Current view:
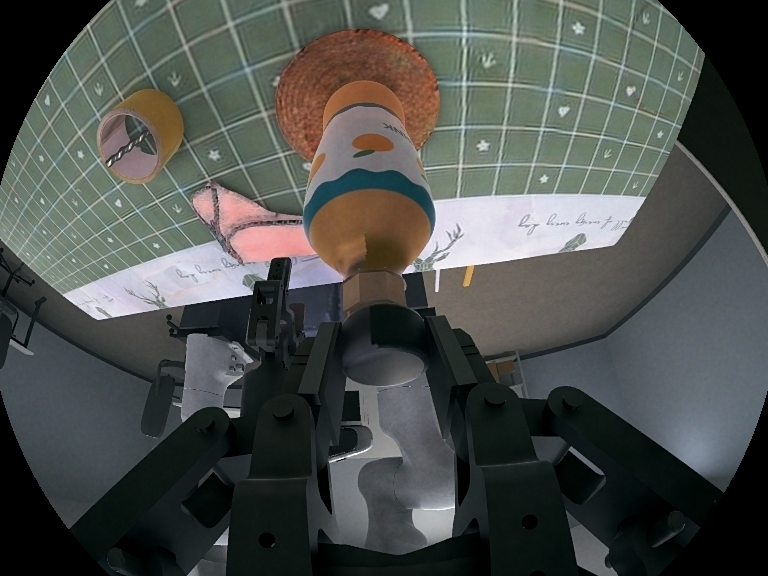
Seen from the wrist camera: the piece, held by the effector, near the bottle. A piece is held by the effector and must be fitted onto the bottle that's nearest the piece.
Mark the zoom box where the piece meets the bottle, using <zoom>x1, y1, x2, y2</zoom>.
<zoom>320, 260, 450, 390</zoom>
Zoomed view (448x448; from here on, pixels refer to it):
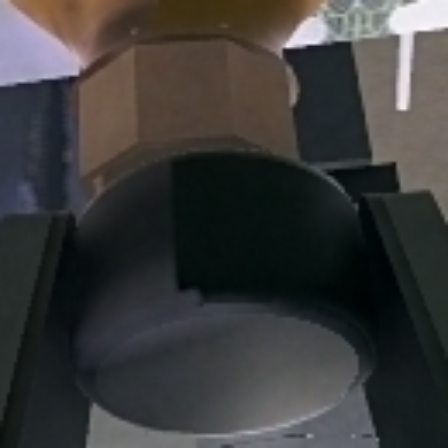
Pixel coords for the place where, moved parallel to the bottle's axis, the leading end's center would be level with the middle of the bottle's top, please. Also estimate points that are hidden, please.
(213,190)
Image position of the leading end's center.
(216,232)
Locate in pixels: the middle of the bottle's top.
(189,193)
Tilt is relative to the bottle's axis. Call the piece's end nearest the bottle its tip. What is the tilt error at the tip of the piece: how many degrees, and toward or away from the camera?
12.6° away from the camera
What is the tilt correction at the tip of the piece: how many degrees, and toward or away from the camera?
12.6° toward the camera
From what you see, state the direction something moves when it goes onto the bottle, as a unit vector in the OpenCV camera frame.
[-0.08, -0.84, 0.53]
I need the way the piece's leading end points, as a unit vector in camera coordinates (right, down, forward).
[-0.06, -0.71, 0.70]
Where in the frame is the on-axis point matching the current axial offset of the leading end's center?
(192,234)
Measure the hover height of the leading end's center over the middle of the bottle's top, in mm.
5 mm
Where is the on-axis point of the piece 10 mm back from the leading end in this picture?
(222,312)
